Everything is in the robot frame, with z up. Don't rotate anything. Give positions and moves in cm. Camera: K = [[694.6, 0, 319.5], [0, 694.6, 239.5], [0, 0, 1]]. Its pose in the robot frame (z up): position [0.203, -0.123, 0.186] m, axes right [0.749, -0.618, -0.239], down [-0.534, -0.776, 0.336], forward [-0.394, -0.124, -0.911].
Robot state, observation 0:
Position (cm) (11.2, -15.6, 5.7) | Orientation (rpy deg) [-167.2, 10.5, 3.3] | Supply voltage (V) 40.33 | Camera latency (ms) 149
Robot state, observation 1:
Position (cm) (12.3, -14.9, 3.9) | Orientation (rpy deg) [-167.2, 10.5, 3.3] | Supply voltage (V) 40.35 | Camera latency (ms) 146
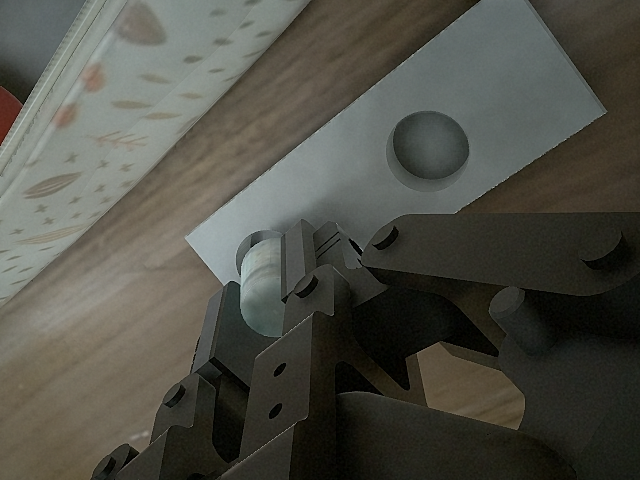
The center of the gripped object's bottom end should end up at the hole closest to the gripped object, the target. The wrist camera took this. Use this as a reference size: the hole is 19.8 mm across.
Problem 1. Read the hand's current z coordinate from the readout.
3.9 cm

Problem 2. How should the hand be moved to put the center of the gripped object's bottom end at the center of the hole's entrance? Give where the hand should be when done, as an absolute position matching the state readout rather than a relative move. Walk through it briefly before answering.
Now at (12.3, -14.9, 3.9)
Move by (-0.5, 0.1, -0.9)
x: 12.3 - 0.5 = 11.8
y: -14.9 + 0.1 = -14.8
z: 3.9 - 0.9 = 3.0
Final answer: (11.8, -14.8, 3.0)

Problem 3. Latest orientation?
[-167.2, 10.5, 3.3]
